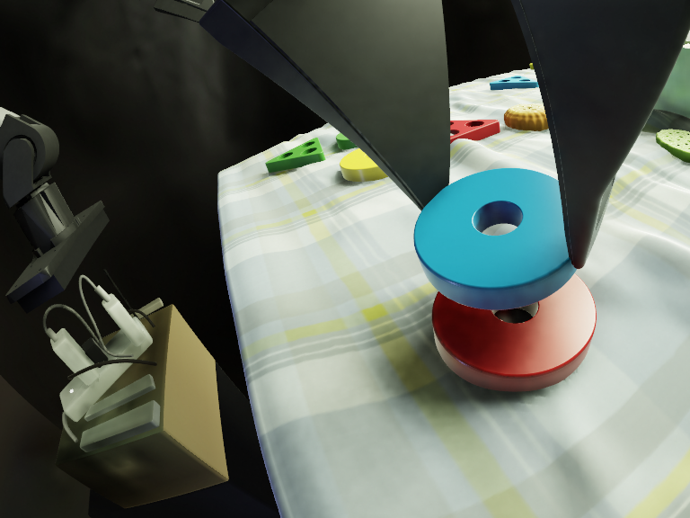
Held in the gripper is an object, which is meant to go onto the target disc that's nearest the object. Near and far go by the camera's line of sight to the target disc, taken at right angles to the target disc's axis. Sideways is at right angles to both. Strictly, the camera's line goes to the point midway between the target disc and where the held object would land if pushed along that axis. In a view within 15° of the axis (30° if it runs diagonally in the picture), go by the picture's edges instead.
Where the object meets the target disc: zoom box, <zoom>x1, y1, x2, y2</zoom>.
<zoom>330, 140, 640, 450</zoom>
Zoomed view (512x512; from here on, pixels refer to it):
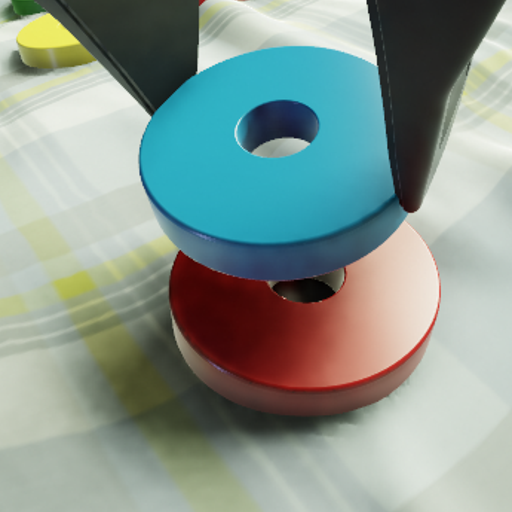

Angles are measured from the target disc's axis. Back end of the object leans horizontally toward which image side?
Left

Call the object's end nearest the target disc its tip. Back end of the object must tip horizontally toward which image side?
Right

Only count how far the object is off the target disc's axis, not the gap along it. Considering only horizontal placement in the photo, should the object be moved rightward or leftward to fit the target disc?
It should be moved rightward.

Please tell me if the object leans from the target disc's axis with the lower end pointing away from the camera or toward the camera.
away

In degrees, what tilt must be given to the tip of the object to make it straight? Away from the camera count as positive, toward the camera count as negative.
-10°

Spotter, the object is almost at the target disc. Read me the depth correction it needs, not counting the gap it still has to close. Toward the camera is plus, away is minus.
+11.2 mm

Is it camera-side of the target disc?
No.

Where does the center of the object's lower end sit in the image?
(283,165)

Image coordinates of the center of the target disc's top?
(305,272)

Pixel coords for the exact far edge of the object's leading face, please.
(279,81)

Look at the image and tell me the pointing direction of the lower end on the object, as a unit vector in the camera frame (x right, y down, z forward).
[0.41, 0.67, 0.61]

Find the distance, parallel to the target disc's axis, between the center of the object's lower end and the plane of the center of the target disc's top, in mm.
12.5 mm

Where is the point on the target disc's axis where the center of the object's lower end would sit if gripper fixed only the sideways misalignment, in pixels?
(308,210)

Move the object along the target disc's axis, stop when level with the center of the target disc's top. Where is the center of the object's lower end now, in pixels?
(284,225)
